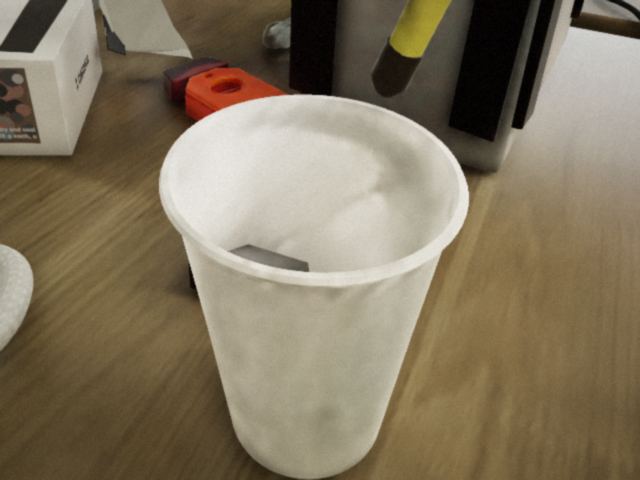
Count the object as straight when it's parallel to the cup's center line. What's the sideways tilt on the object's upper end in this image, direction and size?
Right, 18.3°

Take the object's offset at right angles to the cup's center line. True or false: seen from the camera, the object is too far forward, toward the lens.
False

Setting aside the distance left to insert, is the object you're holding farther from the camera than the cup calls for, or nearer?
Farther

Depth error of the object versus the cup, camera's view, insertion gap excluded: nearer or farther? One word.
farther

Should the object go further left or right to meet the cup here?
left
